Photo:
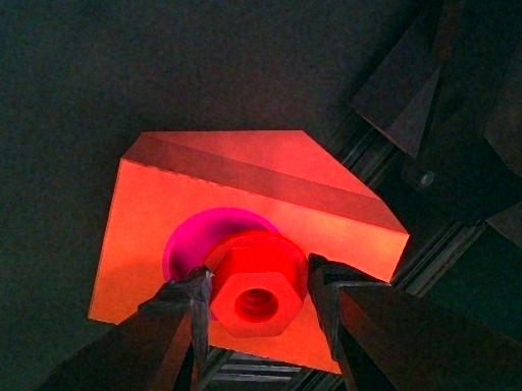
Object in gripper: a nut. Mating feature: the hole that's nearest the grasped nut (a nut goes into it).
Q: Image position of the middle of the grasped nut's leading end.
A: (254, 276)
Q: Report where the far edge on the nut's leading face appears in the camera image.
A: (253, 318)
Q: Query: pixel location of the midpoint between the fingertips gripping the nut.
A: (260, 270)
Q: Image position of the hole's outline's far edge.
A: (226, 316)
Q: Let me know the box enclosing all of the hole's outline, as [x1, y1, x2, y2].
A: [168, 213, 284, 315]
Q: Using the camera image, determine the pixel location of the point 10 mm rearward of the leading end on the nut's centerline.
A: (256, 298)
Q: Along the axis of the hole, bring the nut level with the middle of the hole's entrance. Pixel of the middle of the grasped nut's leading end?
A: (253, 259)
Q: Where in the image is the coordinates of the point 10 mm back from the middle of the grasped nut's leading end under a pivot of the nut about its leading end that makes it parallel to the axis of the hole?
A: (255, 293)
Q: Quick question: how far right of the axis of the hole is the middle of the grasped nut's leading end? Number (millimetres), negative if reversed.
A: 8.9
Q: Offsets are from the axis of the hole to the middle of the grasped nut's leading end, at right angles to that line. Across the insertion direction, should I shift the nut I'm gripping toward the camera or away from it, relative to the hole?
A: I should shift it away from the camera.
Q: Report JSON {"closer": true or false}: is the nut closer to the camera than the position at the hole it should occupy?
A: {"closer": true}
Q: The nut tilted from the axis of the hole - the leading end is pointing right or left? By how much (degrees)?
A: 1 deg left
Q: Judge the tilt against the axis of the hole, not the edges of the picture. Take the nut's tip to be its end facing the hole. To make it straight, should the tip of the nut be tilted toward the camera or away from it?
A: The tip should be tilted 9° away from the camera.
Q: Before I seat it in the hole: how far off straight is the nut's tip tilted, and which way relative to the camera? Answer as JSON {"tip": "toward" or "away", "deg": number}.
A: {"tip": "toward", "deg": 9}
